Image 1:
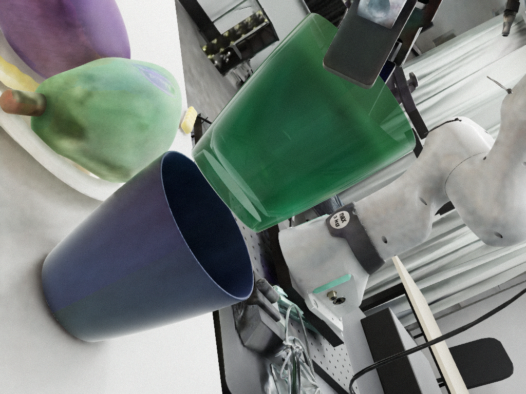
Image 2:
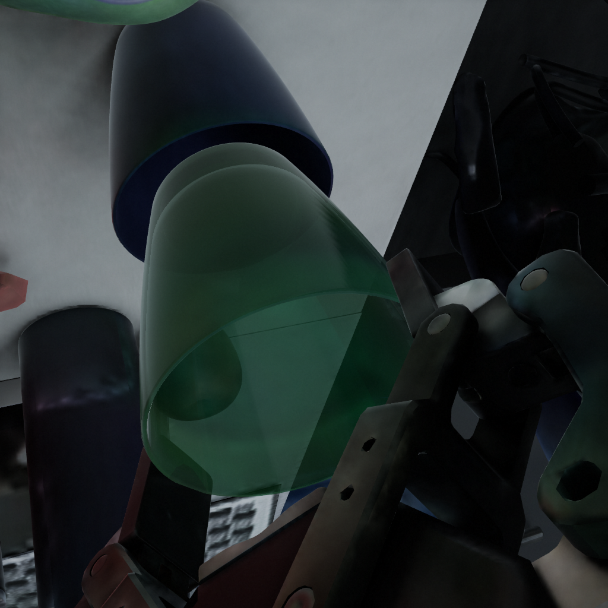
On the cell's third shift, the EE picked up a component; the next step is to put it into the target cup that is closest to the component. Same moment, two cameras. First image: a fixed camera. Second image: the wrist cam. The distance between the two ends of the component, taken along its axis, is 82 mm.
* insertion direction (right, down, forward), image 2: [-0.29, -0.83, 0.48]
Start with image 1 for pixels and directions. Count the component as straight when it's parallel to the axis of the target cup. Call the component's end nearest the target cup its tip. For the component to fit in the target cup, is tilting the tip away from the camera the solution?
Yes
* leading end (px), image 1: [224, 192]
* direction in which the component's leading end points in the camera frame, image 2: [-0.30, -0.68, 0.67]
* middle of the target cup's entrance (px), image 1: [209, 223]
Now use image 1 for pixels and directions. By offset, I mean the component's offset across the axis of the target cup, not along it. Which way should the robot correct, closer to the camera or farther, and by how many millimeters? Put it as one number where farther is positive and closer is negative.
-7 mm
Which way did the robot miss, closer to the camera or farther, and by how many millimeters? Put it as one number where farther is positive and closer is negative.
+7 mm
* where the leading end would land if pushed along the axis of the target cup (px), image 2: [221, 182]
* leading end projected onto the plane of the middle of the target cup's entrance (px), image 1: [204, 203]
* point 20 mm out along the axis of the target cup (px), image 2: [241, 250]
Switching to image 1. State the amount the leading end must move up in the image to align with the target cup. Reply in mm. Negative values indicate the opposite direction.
-10
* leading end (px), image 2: [229, 209]
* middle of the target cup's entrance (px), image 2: [226, 204]
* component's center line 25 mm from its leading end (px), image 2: [248, 257]
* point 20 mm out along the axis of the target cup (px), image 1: [245, 204]
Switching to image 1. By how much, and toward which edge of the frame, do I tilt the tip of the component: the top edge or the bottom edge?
10° toward the top edge
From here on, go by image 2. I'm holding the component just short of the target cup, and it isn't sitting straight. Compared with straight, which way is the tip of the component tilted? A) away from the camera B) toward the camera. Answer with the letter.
A
